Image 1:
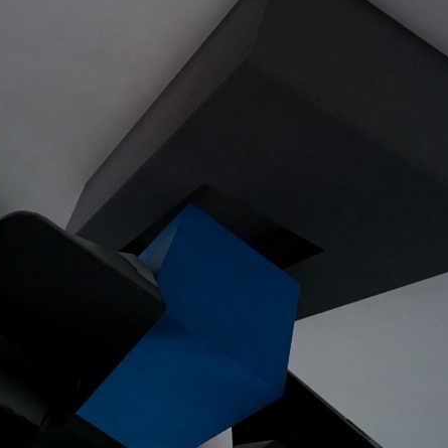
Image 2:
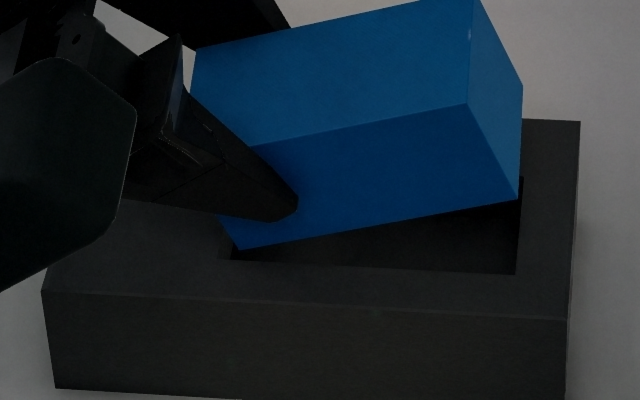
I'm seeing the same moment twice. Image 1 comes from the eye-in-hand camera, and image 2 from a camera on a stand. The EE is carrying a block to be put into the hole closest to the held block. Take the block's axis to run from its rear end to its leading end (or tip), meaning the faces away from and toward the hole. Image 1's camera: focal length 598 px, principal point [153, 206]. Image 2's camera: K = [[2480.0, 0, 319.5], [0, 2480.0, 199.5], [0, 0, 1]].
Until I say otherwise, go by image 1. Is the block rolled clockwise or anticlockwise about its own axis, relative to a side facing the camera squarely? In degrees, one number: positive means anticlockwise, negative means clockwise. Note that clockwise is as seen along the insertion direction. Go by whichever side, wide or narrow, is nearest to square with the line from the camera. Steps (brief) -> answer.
Across its leading end, its midline runs from [119, 275] to [218, 346]
Square to the camera, that would run from [112, 288] to [227, 335]
So it's rolled about 19° clockwise
So: -19

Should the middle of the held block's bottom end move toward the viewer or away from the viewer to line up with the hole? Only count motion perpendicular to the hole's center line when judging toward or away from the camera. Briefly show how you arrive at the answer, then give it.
Image 1: leading end at [169, 311], hole at [196, 259]
Image 2: leading end at [381, 168], hole at [372, 217]
Let g be the gap along the axis, d the offset away from image 1's camera, and s the offset to the right in image 1
s ≈ -3.3 mm
In image 1 it looks 18.6 mm out along the axis: 0.89 g + 0.45 d = 18.6
In image 2 it looks 2.8 mm across the axis (right is positive): 0.97 d - 0.25 s = 2.8
Solving: g = 19.9 mm, d = 2.0 mm
So: toward

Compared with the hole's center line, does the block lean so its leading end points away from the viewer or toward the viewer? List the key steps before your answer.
If it were straight, the block would be seen about 69° from end-on
It's seen about 47° from end-on
Its rear end leans 69 - 47 = 22° toward the viewer, so its leading end points away from the viewer
So: away

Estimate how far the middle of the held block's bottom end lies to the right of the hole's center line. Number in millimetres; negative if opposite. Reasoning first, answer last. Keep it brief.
Leading end at [169, 311], hole at [196, 259]
Gap along the axis ≈ 19.8 mm
Pushed straight in, it lands at [186, 258]
Its miss has a component of 9.8 px to the left
Scale that way ≈ 2.97 px/mm
Offset = 9.8 / 2.97 = 3.3 mm
So: -3.3

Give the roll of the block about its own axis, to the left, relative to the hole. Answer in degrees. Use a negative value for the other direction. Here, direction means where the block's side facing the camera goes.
0
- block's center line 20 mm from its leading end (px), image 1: [151, 358]
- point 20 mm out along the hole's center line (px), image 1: [179, 313]
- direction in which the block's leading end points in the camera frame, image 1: [0.29, -0.56, 0.78]
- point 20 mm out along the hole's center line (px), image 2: [370, 161]
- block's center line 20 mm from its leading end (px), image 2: [354, 122]
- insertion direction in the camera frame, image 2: [0.04, 0.76, 0.65]
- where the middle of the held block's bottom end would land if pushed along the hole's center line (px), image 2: [382, 223]

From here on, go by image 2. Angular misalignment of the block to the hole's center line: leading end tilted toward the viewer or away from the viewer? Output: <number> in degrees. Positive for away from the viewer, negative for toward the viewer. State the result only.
8
